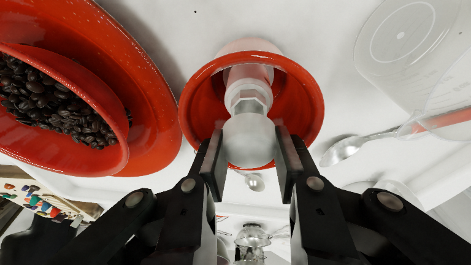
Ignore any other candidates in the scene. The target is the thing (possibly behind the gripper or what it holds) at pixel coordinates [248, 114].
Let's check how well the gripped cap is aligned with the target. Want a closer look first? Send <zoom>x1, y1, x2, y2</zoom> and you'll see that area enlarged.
<zoom>210, 100, 310, 200</zoom>
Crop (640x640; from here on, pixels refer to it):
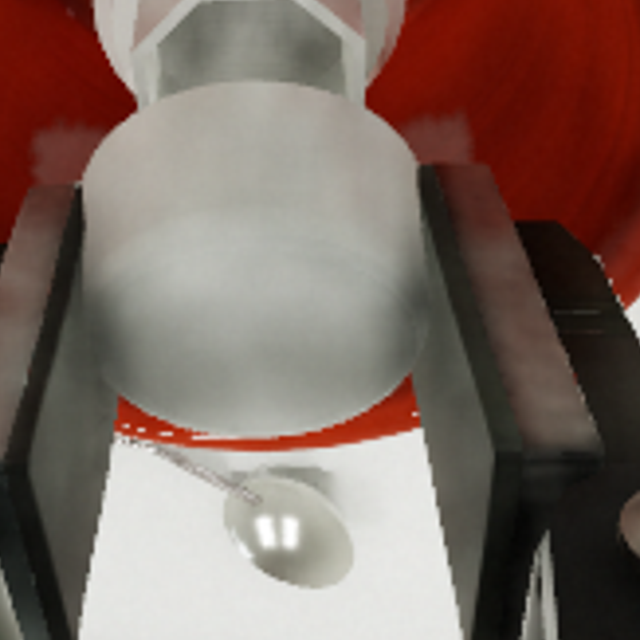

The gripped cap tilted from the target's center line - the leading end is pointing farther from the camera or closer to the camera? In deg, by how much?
closer, 6°

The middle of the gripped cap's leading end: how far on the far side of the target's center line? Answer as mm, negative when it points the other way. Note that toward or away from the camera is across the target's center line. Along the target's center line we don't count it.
+1.5

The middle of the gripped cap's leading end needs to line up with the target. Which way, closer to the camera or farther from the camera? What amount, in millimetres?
closer, 1.5 mm

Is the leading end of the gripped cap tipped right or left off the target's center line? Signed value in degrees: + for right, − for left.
0

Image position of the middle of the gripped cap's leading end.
[249, 213]

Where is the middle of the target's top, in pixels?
[251, 89]

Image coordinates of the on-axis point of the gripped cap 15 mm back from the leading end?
[252, 343]

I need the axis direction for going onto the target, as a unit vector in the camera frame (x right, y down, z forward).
[0.06, -0.65, 0.76]

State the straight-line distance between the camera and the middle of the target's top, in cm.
10.8 cm

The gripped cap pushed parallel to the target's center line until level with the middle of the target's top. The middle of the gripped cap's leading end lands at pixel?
[248, 101]
